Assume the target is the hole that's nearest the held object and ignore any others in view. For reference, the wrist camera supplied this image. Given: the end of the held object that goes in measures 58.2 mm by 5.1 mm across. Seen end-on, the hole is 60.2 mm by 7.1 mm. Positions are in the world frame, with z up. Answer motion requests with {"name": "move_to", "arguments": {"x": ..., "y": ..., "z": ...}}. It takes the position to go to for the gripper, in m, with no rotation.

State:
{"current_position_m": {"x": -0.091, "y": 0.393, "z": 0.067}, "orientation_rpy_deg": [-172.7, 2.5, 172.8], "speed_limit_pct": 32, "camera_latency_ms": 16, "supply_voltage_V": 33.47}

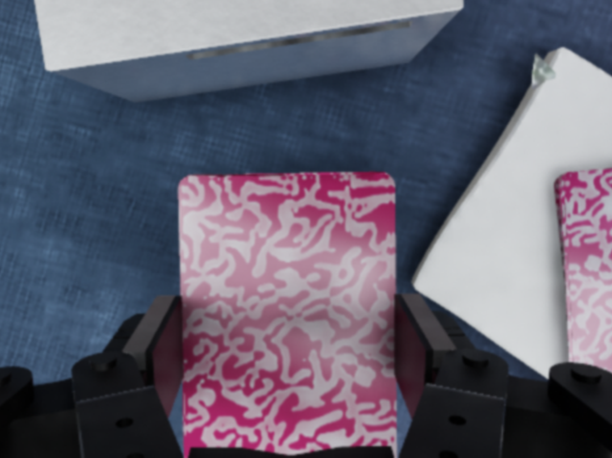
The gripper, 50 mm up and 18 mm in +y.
{"name": "move_to", "arguments": {"x": -0.091, "y": 0.411, "z": 0.117}}
